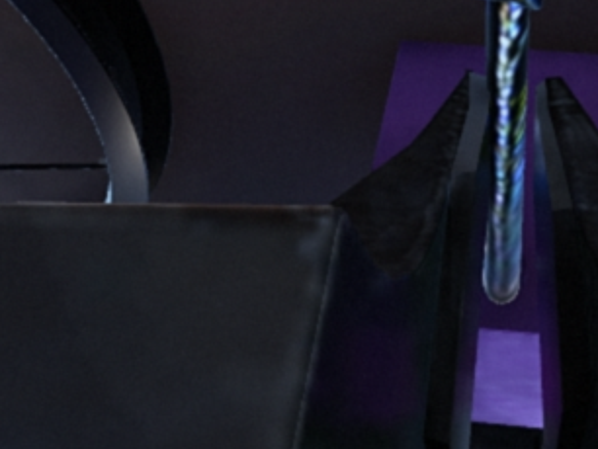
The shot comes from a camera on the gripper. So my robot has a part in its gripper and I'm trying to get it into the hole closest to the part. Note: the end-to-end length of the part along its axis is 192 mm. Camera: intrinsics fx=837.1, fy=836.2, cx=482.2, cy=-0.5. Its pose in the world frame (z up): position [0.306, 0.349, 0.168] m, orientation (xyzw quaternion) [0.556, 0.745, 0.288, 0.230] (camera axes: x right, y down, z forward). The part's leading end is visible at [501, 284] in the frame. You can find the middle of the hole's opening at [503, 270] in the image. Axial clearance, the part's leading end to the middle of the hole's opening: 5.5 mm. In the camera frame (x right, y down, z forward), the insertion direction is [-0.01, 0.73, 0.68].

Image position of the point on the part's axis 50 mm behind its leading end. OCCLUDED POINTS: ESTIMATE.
[511, 143]
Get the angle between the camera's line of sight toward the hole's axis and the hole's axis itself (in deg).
29°
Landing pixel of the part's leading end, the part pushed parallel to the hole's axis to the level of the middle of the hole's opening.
[500, 296]
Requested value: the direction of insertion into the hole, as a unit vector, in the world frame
[0.96, 0.27, 0.00]
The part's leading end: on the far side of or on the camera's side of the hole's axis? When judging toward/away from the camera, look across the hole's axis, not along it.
Camera's side
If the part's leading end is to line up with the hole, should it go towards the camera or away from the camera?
Away
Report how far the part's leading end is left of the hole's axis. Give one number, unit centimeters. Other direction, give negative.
0.0
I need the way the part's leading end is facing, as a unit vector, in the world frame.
[0.97, 0.26, 0.00]
